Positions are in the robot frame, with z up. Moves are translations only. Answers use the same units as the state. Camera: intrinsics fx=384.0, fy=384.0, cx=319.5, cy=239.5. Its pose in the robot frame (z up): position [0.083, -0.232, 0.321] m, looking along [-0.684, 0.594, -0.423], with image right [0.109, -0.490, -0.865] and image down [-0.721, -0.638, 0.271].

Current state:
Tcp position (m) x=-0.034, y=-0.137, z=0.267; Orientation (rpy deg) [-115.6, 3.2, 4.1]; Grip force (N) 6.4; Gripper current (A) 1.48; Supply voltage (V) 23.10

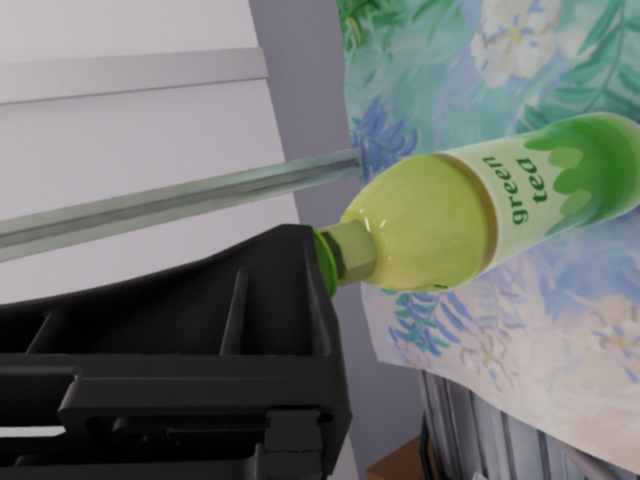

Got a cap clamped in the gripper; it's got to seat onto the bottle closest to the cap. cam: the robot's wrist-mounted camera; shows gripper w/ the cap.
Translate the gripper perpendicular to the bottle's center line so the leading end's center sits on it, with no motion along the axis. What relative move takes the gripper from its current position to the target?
x=0.000, y=0.000, z=0.000
